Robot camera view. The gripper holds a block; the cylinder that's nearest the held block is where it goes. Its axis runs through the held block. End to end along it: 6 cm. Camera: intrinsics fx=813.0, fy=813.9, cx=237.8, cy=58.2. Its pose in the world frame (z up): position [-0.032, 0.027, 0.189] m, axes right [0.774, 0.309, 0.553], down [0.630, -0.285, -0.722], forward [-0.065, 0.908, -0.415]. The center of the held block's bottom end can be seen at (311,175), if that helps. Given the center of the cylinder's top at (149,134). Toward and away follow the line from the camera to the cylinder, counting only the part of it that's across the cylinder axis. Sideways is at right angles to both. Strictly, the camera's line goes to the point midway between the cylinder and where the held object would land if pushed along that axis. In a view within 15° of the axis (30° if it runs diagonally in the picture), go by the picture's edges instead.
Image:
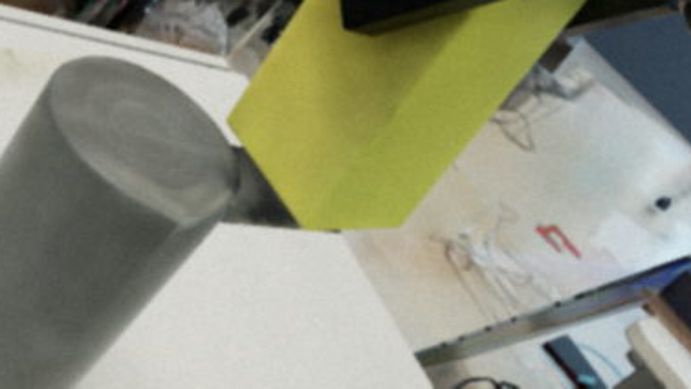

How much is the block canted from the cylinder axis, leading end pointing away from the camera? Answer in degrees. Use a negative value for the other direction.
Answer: -2

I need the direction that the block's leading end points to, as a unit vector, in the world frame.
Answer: [0.08, -0.03, -1.00]

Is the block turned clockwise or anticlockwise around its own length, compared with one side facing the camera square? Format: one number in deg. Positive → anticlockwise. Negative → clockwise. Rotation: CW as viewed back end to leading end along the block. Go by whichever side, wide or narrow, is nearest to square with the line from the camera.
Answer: -32

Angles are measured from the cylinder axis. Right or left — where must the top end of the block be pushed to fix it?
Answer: It must be pushed to the right.

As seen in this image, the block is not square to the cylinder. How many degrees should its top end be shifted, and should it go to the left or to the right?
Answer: 5 degrees, to the right

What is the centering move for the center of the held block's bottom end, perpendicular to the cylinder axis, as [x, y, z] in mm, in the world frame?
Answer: [-29.8, -8.4, 0.0]

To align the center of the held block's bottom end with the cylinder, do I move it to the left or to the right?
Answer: left

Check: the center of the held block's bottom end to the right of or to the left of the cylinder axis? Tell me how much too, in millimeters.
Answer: 29.7 mm right
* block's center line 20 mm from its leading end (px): (368,98)
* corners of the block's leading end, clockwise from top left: (222,120), (318,130), (399,229), (302,233)
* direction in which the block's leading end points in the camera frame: [-0.50, 0.78, 0.38]
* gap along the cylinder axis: 11.4 mm
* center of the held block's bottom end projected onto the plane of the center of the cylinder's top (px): (278,212)
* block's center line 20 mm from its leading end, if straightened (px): (374,104)
